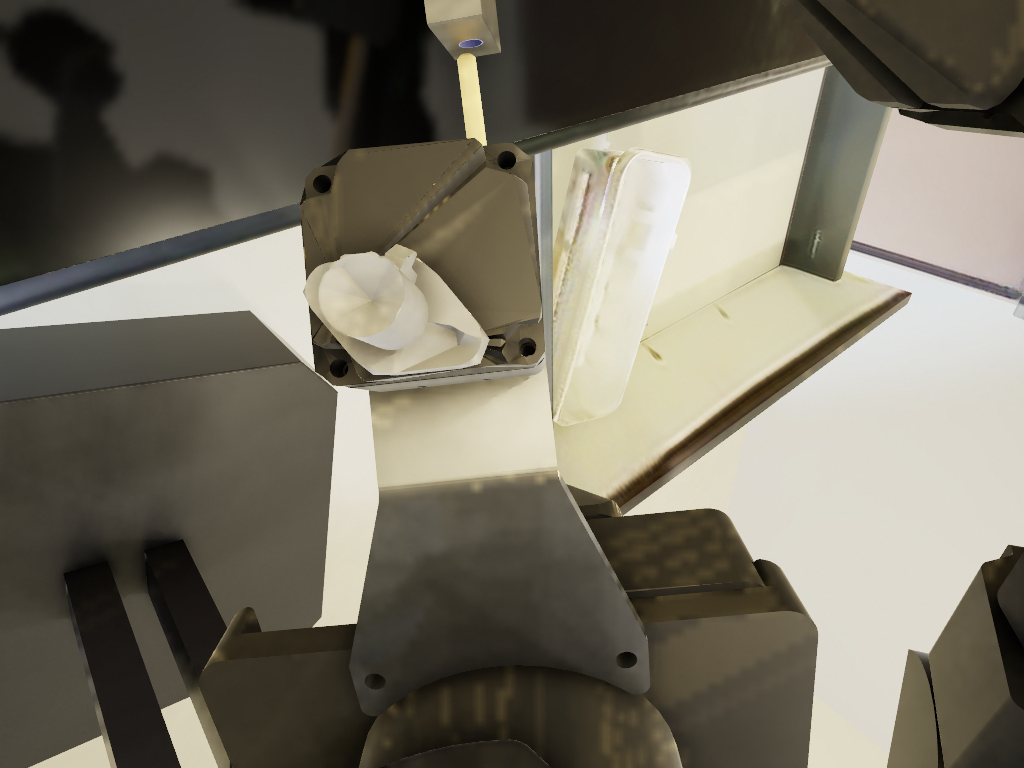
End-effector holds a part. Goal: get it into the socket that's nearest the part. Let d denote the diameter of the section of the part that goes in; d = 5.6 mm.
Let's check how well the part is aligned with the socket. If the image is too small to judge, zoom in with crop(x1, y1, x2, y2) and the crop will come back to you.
crop(370, 20, 520, 170)
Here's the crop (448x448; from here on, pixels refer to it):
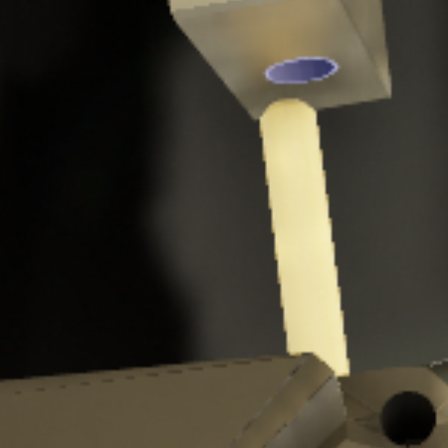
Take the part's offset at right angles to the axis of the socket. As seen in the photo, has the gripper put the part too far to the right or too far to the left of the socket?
It has put it too far to the left.
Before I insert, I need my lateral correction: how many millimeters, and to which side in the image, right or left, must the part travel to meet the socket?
1.8 mm, right
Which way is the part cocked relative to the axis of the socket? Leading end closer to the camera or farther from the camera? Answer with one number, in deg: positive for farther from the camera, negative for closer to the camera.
0
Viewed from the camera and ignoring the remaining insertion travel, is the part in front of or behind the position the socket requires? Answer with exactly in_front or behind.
behind
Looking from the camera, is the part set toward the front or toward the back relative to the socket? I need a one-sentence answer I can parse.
It is set toward the back.
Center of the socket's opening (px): (301, 70)
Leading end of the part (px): (286, 105)
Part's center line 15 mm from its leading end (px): (306, 268)
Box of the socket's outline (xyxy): [268, 58, 333, 82]
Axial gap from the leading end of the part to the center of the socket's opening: 1.9 mm
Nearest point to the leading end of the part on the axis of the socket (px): (303, 92)
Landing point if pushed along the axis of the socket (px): (284, 84)
